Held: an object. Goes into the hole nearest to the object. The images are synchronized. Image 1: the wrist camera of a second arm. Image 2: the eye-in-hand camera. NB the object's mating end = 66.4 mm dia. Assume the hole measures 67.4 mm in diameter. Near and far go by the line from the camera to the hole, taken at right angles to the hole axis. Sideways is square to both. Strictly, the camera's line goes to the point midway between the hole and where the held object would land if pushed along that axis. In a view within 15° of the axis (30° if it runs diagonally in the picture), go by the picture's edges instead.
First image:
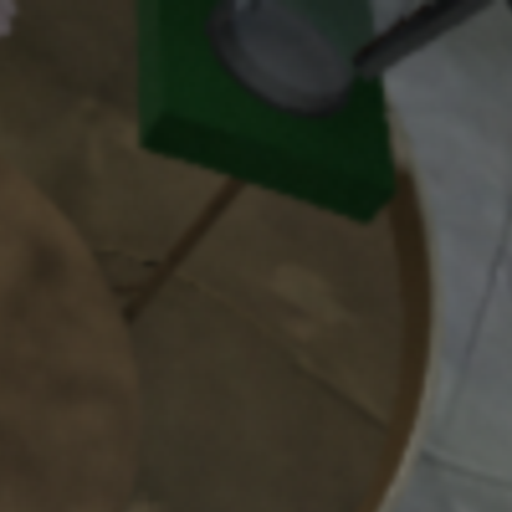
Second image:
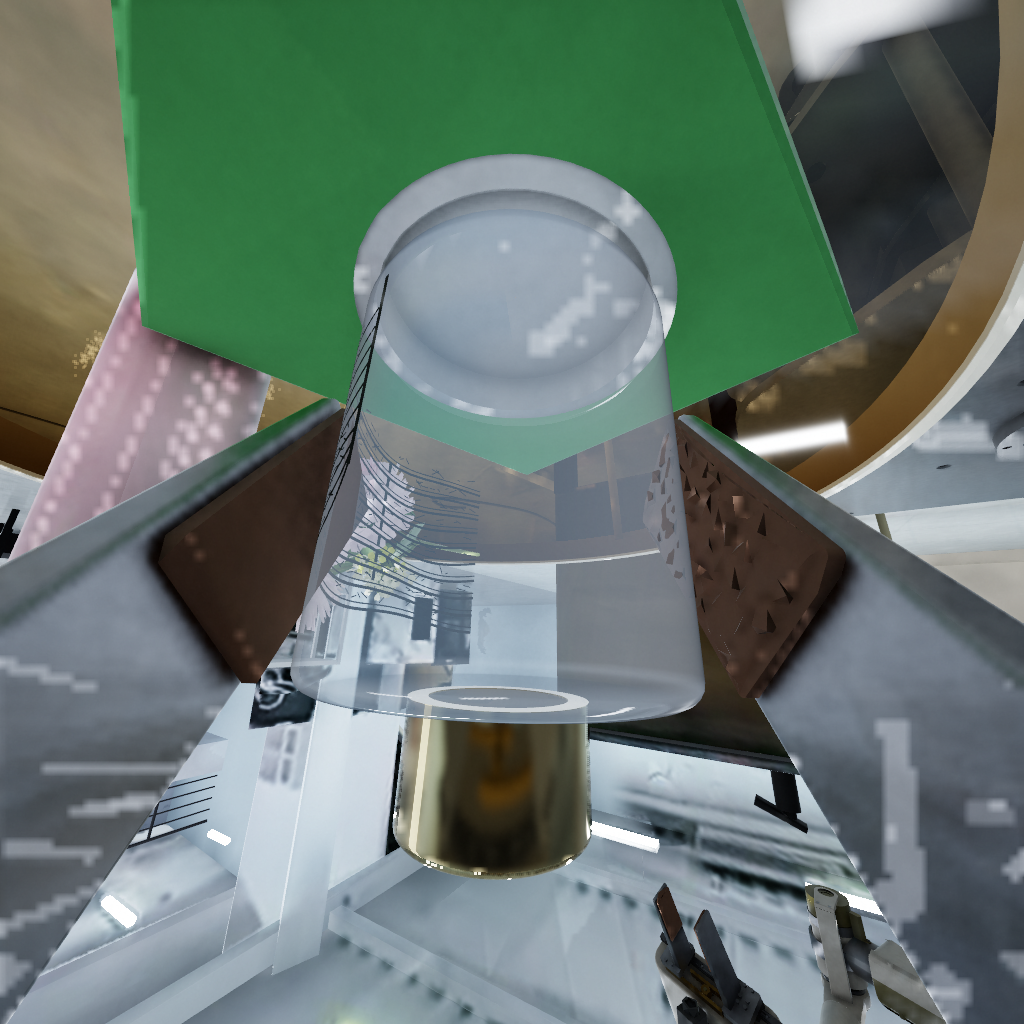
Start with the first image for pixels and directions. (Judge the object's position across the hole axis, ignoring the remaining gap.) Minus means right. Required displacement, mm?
1.5 mm
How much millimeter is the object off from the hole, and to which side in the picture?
1.5 mm to the right
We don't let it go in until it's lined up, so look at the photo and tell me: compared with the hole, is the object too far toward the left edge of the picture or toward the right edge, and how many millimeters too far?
Toward the right edge, 1.5 mm
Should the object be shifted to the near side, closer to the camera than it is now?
Yes
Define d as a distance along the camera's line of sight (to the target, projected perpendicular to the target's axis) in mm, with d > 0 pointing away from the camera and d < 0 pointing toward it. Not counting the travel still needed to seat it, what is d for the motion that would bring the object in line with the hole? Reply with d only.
-3.4
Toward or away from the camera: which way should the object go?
Toward the camera
